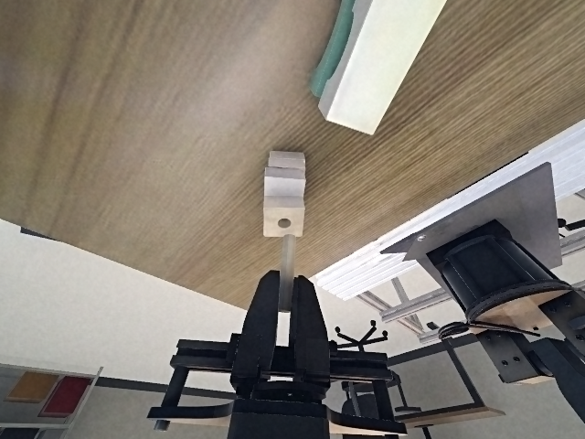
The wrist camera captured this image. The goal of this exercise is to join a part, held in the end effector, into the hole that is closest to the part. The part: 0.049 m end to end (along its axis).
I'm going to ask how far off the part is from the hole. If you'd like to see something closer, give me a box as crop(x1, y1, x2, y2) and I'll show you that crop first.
crop(220, 190, 320, 290)
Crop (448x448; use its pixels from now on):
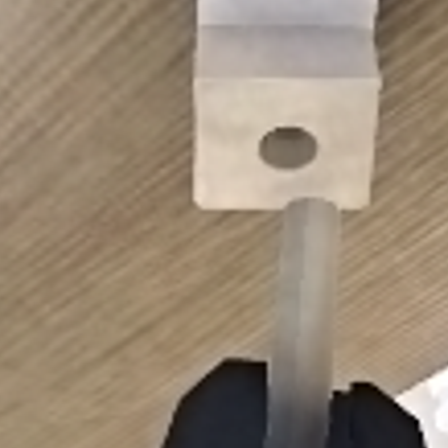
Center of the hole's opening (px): (288,149)
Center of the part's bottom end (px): (312,210)
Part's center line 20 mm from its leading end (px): (304,331)
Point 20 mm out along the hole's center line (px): (292,238)
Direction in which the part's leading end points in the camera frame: [0.06, -0.84, 0.53]
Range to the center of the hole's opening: 16.0 cm
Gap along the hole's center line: 13 mm
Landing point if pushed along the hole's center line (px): (308,152)
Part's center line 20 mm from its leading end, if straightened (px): (320,312)
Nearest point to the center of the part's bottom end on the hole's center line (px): (291,207)

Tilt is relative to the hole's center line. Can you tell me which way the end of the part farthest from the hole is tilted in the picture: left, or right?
Left

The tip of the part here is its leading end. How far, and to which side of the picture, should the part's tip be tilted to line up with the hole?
7° to the left

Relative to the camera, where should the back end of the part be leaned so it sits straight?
Toward the camera
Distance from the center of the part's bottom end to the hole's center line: 4 mm
